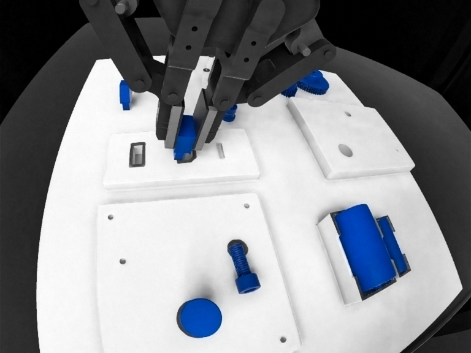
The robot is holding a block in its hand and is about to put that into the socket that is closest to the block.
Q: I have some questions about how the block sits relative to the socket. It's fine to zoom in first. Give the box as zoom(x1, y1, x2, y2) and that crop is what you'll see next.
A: zoom(120, 90, 220, 190)
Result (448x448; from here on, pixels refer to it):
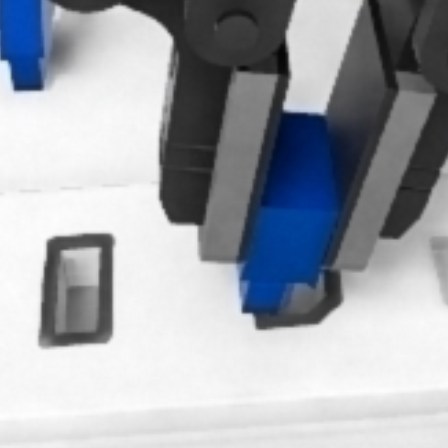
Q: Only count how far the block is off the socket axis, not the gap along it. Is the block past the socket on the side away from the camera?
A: No
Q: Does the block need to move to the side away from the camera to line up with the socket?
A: Yes
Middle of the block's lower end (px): (261, 274)
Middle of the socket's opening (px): (293, 272)
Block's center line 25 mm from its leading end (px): (291, 163)
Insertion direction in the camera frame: [-0.20, 0.58, 0.79]
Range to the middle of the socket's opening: 17.9 cm
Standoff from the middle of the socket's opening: 5.1 mm
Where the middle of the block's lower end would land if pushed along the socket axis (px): (261, 294)
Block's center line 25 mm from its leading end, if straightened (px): (264, 160)
